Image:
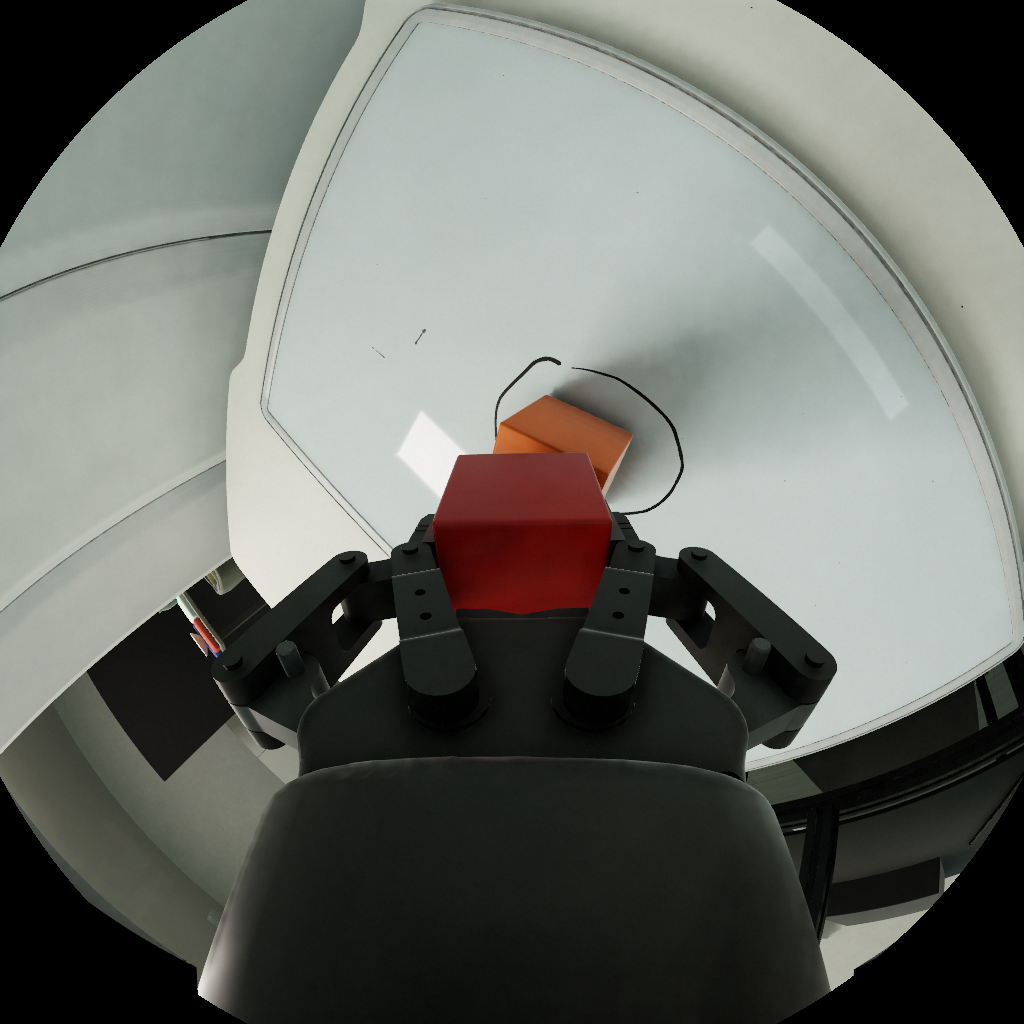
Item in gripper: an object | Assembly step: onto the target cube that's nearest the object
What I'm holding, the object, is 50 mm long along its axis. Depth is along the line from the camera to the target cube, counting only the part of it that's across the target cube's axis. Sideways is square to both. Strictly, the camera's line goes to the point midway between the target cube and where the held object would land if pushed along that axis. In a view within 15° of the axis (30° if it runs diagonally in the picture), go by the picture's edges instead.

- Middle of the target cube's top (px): (535, 495)
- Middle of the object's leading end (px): (523, 508)
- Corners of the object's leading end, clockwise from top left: (457, 453), (587, 451), (580, 556), (468, 558)
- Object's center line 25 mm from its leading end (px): (523, 544)
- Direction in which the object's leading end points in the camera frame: [0.03, -0.51, 0.86]
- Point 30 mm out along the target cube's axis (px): (502, 530)
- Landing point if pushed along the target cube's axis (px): (536, 495)
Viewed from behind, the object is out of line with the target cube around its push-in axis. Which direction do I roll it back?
Clockwise
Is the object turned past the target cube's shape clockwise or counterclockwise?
counterclockwise
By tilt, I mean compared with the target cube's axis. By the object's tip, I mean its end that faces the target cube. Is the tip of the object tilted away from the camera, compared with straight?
Yes
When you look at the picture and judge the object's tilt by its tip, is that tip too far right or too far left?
The tip is too far left.
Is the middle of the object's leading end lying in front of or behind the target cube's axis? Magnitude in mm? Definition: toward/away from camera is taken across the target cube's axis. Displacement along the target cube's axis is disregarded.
In front, 0.4 mm
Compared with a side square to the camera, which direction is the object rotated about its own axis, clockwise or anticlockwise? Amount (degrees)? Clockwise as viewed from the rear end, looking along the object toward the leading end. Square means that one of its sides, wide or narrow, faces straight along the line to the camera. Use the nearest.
Anticlockwise, 1°
